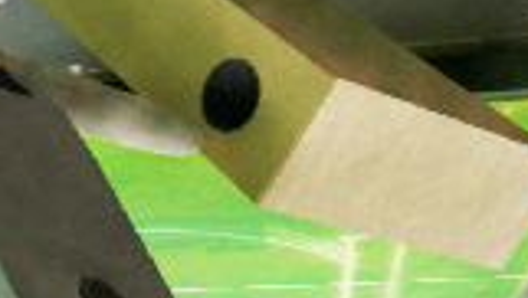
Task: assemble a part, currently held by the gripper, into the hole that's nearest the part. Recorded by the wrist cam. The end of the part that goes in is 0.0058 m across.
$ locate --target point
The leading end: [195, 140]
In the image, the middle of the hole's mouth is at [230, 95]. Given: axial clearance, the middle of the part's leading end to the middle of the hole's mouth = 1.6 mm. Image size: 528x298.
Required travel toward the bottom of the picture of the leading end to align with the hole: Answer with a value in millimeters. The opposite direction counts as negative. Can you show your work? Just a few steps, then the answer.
Leading end at [195, 140], hole at [230, 95]
Gap along the axis ≈ 1.6 mm
Pushed straight in, it lands at [205, 143]
Its miss has a component of 53.4 px toward the bottom of the picture
Scale that way ≈ 8.75 px/mm
Offset = 53.4 / 8.75 = 6.1 mm
Answer: -6.1

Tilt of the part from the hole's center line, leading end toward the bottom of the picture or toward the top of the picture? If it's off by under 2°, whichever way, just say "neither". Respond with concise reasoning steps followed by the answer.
Leading end at [195, 140]
20 mm back along its center line: [65, 100]
If it were straight, that would be at [65, 102]
The difference has a component of 1.7 px toward the top of the picture
At about 9.42 px/mm, that's 1.7 / 9.42 = 0.2 mm
Its rear end leans asin(0.2 / 20) = 1° that way, so its leading end points toward the bottom of the picture
Answer: neither

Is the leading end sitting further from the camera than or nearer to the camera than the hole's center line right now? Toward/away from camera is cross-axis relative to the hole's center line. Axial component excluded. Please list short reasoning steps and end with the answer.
Leading end at [195, 140], hole at [230, 95]
Gap along the axis ≈ 1.6 mm
Pushed straight in, it lands at [205, 143]
Its miss has a component of 10.1 px further from the camera
Scale that way ≈ 6.57 px/mm
Offset = 10.1 / 6.57 = 1.5 mm
Answer: further

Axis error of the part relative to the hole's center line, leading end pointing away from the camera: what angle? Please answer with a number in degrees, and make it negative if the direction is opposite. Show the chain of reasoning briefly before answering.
If it were straight, the part would be seen about 44° from end-on
It's seen about 44° from end-on
Its rear end leans 44 - 44 = 0°
Answer: 0

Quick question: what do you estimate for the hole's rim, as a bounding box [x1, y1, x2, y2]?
[203, 61, 258, 129]

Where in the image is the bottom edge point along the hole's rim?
[220, 129]

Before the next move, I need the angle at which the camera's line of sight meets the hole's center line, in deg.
43°
